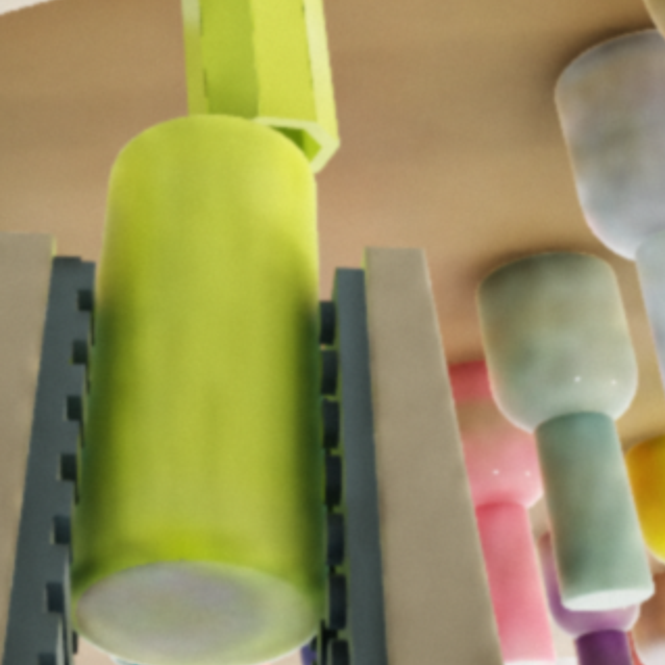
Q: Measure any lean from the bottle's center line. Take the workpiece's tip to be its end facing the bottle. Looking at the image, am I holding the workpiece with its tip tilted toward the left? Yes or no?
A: No
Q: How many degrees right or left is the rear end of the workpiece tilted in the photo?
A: 5° left.
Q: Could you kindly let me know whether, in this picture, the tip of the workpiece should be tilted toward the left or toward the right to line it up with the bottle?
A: The tip should be tilted toward the left.
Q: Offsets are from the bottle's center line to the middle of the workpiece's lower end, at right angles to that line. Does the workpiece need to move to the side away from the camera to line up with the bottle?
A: Yes
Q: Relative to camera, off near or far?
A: Near
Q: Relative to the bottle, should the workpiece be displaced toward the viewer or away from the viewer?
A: Away from the viewer
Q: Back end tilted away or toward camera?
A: toward
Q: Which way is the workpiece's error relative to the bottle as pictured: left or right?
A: Left
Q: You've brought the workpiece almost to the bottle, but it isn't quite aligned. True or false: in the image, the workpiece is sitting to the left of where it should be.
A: True
